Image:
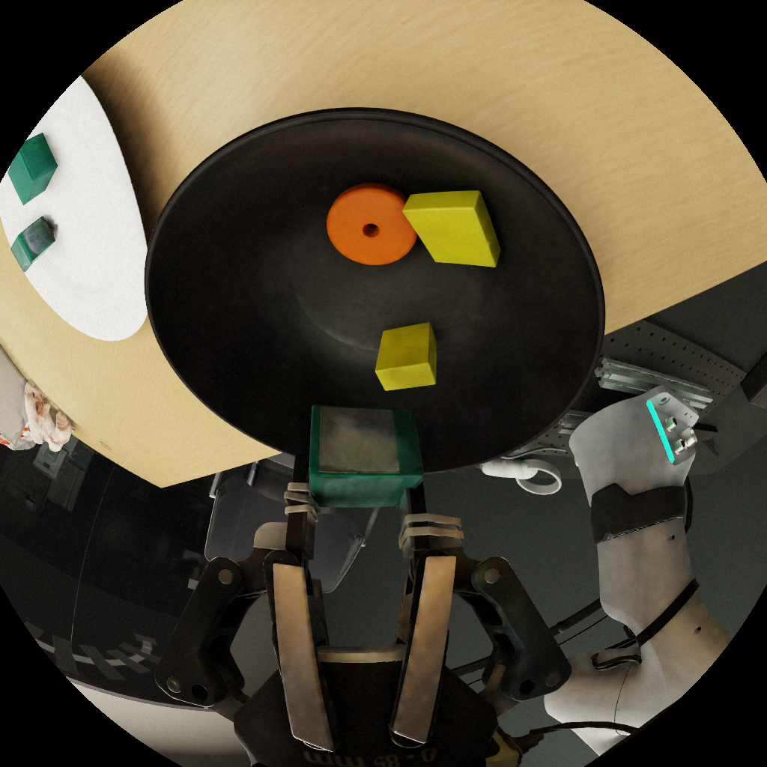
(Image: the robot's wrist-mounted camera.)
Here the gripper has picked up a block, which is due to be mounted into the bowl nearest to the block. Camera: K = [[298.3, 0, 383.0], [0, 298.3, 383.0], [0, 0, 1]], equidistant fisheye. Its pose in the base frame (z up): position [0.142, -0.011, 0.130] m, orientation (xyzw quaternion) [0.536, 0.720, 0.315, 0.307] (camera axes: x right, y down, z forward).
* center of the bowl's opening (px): (356, 386)
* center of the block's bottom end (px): (357, 432)
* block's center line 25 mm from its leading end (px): (359, 489)
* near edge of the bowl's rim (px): (407, 125)
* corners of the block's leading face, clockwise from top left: (312, 403), (413, 408), (390, 452), (311, 450)
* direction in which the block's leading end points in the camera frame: [-0.08, -0.79, 0.61]
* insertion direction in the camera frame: [0.10, -0.78, 0.61]
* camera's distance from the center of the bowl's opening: 10.7 cm
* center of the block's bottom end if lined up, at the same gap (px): (353, 399)
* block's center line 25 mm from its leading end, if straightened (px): (347, 489)
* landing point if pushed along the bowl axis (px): (359, 420)

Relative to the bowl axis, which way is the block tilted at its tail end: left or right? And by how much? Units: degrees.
right, 10 degrees

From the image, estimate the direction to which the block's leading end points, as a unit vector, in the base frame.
[0.04, -0.18, -0.98]

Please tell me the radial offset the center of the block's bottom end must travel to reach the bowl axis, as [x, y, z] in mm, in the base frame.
[-23.5, -5.1, 0.0]

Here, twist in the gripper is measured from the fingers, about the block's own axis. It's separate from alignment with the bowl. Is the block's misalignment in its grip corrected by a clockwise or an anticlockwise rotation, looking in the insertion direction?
Anticlockwise

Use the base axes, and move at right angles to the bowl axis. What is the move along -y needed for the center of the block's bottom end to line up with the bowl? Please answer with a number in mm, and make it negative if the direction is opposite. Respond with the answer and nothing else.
5.1

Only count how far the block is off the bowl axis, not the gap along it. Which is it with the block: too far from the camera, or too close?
Too far from the camera, 23.8 mm.
